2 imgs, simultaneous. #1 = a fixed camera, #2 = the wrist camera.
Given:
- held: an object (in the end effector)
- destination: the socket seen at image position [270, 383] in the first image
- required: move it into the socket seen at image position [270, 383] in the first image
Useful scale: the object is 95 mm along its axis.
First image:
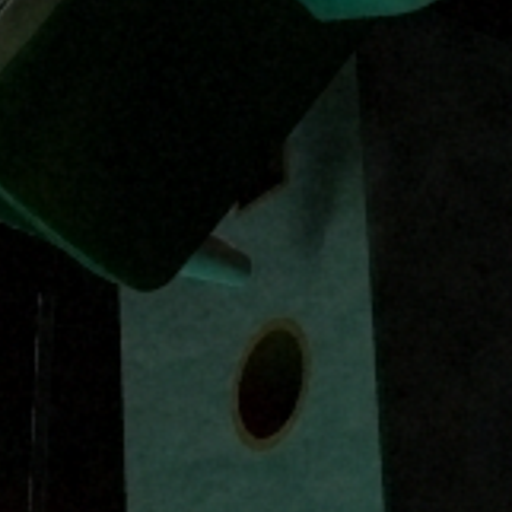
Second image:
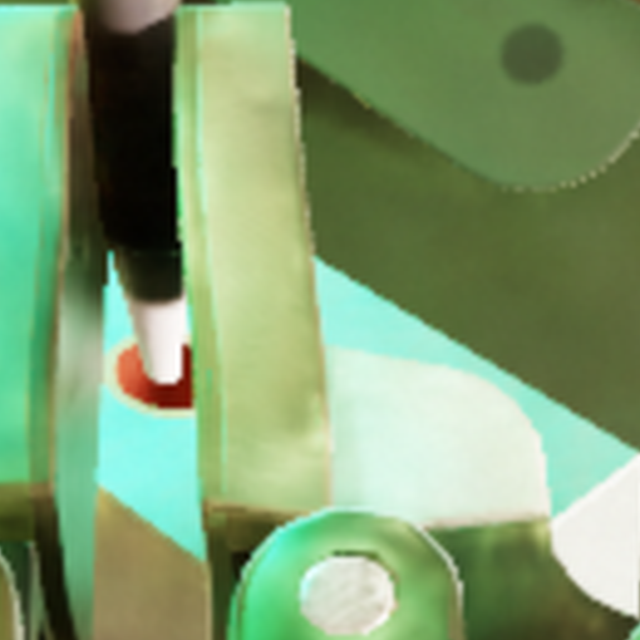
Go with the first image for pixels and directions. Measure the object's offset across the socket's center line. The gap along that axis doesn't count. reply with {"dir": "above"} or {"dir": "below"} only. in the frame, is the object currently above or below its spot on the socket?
{"dir": "above"}
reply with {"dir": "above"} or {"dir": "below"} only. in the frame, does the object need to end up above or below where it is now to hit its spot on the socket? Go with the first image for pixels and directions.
{"dir": "below"}
